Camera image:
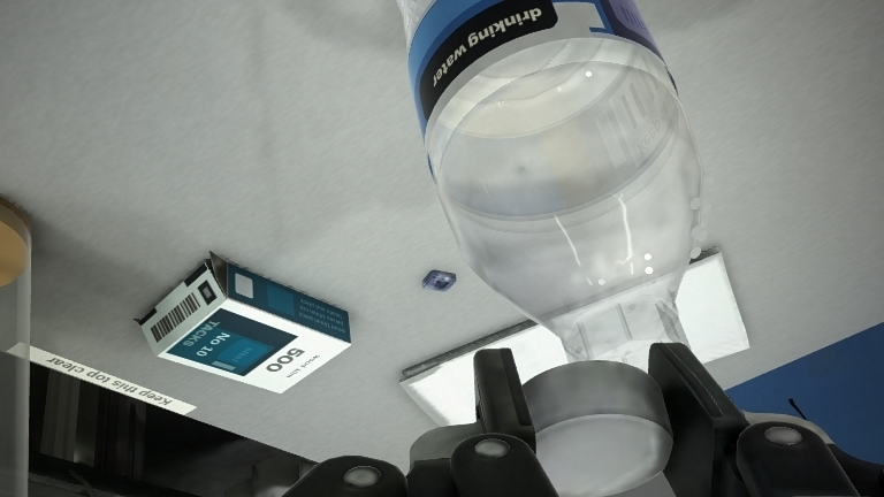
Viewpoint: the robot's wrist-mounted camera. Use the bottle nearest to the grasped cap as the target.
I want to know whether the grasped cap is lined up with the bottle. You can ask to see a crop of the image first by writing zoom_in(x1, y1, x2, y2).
zoom_in(340, 47, 790, 497)
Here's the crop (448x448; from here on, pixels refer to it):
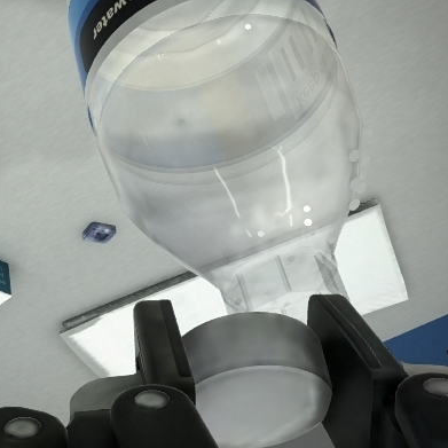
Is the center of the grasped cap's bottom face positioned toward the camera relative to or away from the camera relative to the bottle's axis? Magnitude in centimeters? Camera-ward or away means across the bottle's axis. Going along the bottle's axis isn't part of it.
Toward, 0.89 cm
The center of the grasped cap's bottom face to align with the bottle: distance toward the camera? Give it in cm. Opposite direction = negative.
-0.89
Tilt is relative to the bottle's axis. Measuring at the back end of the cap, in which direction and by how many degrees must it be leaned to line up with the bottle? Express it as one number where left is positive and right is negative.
-4.7°
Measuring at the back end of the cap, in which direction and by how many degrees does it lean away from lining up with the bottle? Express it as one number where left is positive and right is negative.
+4.7°
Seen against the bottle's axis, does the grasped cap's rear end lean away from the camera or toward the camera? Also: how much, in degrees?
Toward, 9.2°
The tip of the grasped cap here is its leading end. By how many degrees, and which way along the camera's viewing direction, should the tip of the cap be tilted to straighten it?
9.2° toward the camera
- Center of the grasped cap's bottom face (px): (242, 356)
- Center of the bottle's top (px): (291, 317)
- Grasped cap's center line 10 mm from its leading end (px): (251, 402)
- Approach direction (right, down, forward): [-0.17, -0.79, 0.59]
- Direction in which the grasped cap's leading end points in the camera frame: [-0.05, -0.71, 0.70]
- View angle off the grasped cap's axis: 56.9°
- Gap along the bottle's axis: 0.91 cm
